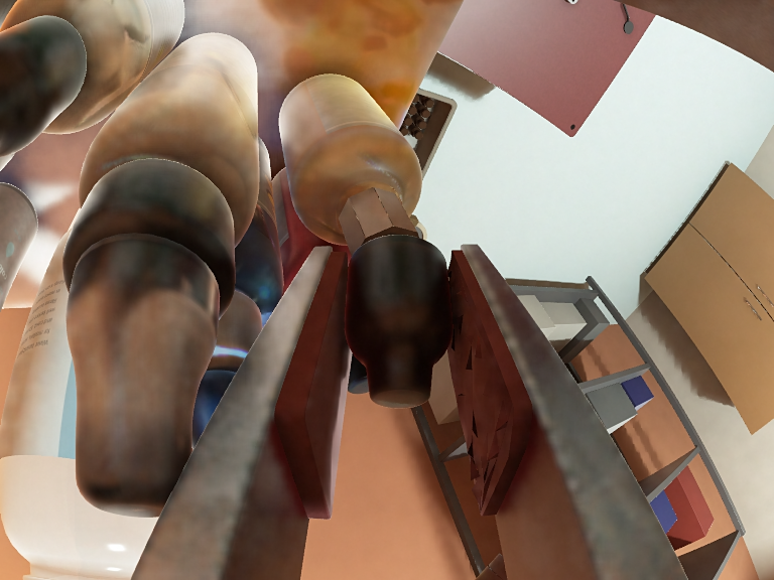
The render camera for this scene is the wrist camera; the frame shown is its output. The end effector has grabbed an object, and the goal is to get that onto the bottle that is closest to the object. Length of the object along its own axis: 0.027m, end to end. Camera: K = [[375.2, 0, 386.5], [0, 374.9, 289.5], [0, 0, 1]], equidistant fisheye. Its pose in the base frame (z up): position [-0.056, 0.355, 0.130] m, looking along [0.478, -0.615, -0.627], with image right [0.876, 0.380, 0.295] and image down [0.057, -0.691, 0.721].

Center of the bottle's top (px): (388, 255)
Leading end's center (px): (397, 268)
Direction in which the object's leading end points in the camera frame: [0.01, -0.79, 0.61]
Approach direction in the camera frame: [-0.29, -0.72, 0.63]
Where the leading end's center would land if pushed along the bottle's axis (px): (392, 256)
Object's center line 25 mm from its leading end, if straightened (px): (446, 376)
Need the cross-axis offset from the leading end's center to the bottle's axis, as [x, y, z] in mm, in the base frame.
[-0.8, 0.2, 0.0]
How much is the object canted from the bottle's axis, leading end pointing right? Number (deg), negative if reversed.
+18
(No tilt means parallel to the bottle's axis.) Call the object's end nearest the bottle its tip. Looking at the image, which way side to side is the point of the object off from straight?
Right
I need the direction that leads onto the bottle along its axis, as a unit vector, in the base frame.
[0.00, 0.00, -1.00]
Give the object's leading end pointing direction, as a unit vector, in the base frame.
[0.25, 0.17, -0.95]
